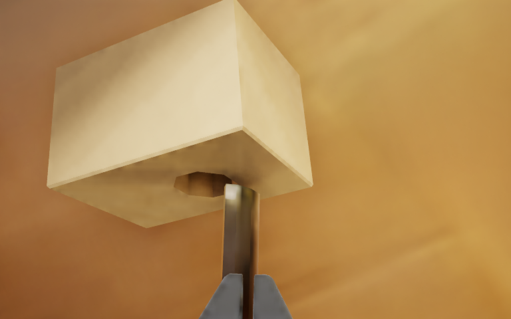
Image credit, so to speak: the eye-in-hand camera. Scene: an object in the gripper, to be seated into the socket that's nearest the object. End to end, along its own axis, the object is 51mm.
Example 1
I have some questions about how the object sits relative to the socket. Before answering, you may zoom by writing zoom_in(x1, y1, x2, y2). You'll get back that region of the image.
zoom_in(110, 69, 360, 319)
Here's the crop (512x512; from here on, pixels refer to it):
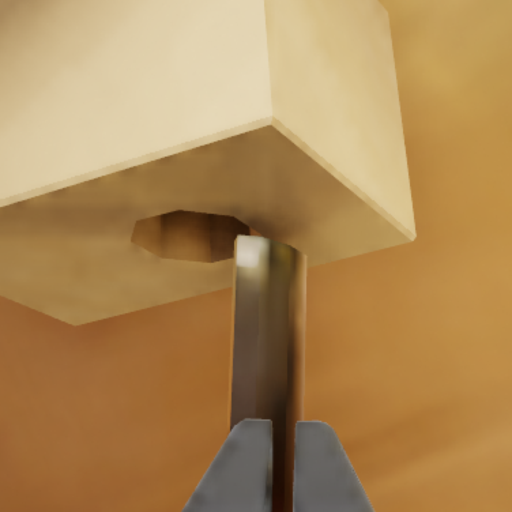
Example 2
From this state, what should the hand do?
Tilt the object's tail end 5.2 deg right and 6.6 deg toward the camera, pivoting on its leading end. Shift the object 7.7 mm left and 2.1 mm away from the camera. Then guide it straight in.
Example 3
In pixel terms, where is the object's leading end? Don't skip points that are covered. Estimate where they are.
(270,243)
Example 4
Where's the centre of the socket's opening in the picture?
(196,237)
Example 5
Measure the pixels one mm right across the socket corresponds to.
9.6
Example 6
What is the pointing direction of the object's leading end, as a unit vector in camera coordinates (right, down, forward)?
[0.02, -0.95, 0.32]
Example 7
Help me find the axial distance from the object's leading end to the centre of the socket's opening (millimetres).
1.9 mm
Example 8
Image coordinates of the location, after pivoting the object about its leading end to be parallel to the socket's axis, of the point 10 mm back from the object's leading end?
(277,336)
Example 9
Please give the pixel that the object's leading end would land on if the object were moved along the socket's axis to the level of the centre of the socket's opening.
(269,225)
